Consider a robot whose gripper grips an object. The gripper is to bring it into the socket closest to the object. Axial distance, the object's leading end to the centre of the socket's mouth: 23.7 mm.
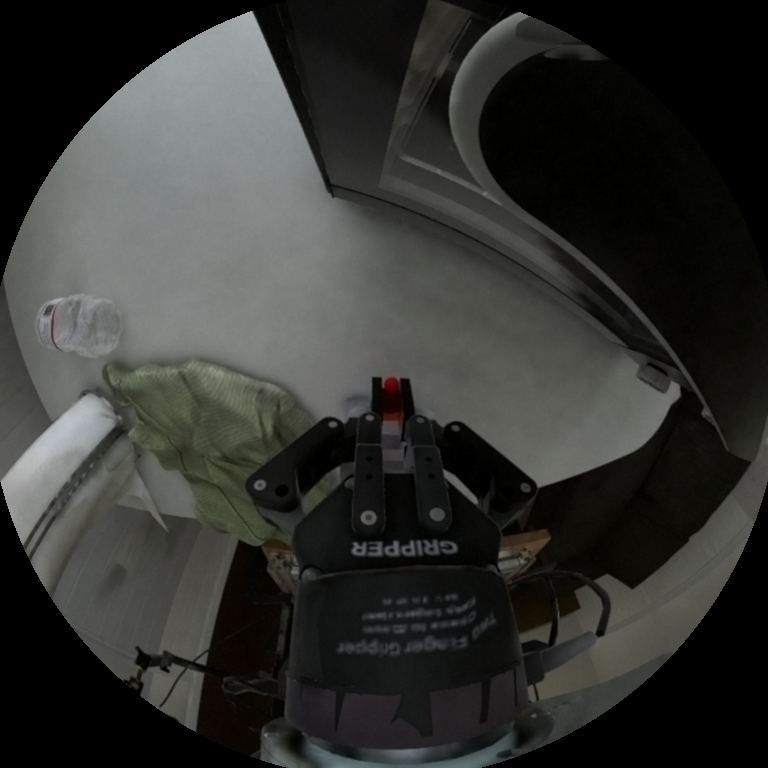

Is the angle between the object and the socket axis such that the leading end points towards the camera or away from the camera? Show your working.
If it were straight, the object would be seen about 55° from end-on
It's seen about 49° from end-on
Its rear end leans 55 - 49 = 6° towards the camera, so its leading end points away from the camera
=> away
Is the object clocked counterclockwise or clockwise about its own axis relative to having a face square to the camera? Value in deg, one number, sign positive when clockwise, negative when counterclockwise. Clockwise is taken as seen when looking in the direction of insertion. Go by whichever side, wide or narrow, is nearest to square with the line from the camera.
-7
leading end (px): (388, 415)
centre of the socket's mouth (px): (389, 441)
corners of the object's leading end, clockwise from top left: (375, 407), (400, 408), (402, 423), (375, 422)
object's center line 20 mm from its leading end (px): (390, 391)
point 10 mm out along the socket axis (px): (390, 431)
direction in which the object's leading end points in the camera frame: [-0.07, 0.82, 0.57]
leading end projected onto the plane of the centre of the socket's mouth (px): (385, 441)
